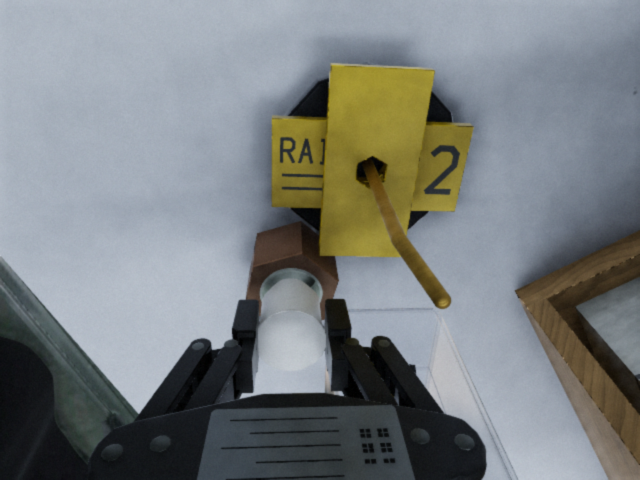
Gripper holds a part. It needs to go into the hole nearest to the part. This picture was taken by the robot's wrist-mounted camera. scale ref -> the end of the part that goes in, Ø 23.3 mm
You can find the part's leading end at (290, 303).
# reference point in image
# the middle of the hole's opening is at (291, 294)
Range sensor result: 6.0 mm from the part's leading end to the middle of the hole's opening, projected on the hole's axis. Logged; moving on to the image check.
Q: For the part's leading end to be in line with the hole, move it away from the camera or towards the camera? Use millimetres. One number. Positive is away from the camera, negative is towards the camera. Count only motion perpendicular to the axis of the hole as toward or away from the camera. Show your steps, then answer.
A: Leading end at (290, 303), hole at (291, 294)
Gap along the axis ≈ 6.0 mm
Pushed straight in, it lands at (290, 295)
Its miss has a component of 0.8 px away from the camera
Scale that way ≈ 1.92 px/mm
Offset = 0.8 / 1.92 = 0.4 mm
Final answer: -0.4
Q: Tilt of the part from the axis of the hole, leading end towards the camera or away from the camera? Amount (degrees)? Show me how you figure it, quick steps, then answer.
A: Leading end at (290, 303)
20 mm back along its center line: (290, 332)
If it were straight, that would be at (290, 337)
The difference has a component of 5.1 px towards the camera
At about 2.07 px/mm, that's 5.1 / 2.07 = 2.5 mm
Its back end leans asin(2.5 / 20) = 7° that way, so its leading end points away from the camera
Final answer: 7° away
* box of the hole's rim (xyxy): [262, 270, 319, 316]
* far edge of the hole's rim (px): (291, 316)
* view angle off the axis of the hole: 37°
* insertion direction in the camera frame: [-0.06, -0.50, 0.86]
